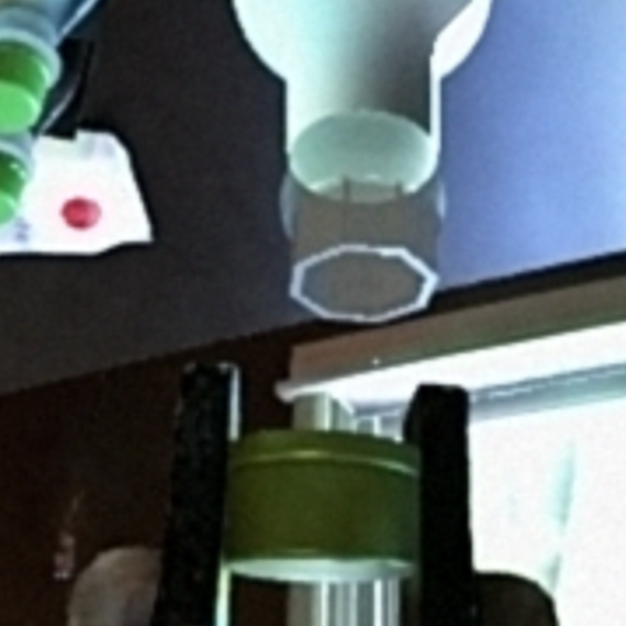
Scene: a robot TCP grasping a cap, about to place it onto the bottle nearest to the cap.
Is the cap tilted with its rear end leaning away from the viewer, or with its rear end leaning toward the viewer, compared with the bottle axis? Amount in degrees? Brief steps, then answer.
If it were straight, the cap would be seen about 68° from end-on
It's seen about 77° from end-on
Its rear end leans 77 - 68 = 9° away from the viewer, so its leading end points toward the viewer
So: 9 deg away

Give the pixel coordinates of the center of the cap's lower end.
(323, 454)

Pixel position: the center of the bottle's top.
(362, 285)

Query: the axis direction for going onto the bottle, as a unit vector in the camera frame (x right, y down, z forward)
[0.02, -0.91, 0.42]

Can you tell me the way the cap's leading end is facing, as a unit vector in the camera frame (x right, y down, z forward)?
[0.03, -0.96, 0.28]

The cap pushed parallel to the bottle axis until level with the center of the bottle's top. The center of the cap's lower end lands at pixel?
(326, 286)
